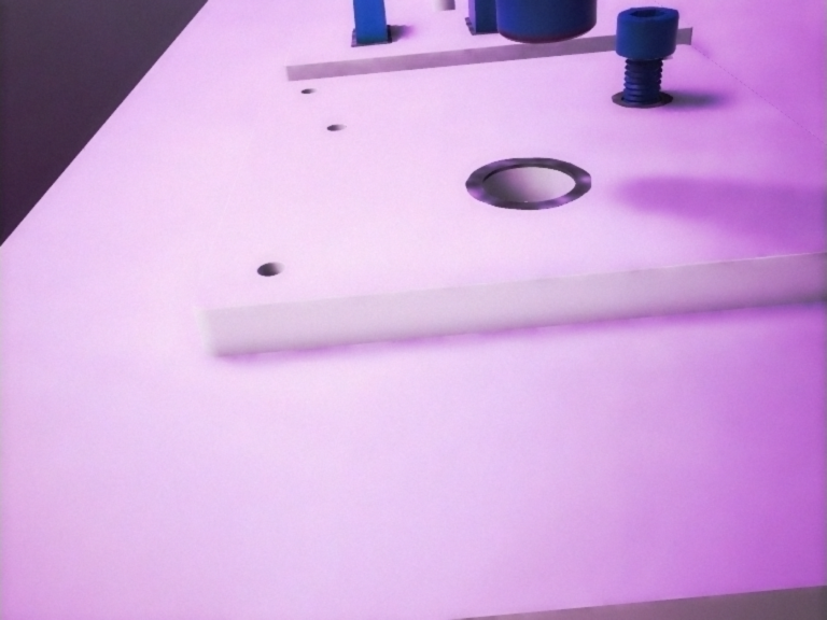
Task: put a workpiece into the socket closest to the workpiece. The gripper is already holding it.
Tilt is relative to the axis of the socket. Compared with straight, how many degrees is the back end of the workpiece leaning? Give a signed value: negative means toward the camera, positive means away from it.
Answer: -4°
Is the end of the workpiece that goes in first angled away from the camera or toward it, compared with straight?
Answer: away
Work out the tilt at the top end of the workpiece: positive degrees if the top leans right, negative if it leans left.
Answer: -2°
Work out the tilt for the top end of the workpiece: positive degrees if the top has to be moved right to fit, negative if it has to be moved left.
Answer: +2°
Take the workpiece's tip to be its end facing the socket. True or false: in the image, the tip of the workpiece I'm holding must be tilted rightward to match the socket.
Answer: False
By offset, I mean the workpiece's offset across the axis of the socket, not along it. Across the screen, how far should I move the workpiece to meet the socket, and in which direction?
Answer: 2.8 mm to the left
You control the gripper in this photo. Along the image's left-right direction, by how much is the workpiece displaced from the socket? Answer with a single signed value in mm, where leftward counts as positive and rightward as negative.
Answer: -2.8 mm
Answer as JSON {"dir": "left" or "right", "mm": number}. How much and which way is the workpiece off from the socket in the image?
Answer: {"dir": "right", "mm": 2.8}
